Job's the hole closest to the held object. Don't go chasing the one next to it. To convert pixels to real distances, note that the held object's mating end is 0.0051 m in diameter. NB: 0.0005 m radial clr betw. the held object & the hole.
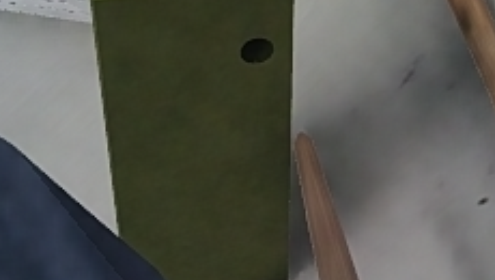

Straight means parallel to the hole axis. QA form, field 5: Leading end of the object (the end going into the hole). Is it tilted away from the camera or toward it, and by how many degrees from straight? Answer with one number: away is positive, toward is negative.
12°

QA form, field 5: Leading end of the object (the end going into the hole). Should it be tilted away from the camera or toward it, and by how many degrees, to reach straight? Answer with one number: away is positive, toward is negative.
-12°

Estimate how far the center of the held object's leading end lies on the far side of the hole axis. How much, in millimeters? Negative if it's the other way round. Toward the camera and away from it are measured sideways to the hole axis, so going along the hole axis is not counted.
+18.8

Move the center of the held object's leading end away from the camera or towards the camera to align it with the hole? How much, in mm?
towards, 18.8 mm
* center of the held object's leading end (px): (301, 135)
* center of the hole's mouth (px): (257, 50)
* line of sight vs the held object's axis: 35 deg
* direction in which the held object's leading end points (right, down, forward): [-0.11, -0.50, 0.86]
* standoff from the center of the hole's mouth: 5.0 mm
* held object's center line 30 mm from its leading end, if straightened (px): (334, 264)
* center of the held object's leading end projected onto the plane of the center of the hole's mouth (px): (296, 115)
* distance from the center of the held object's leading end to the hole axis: 19.2 mm
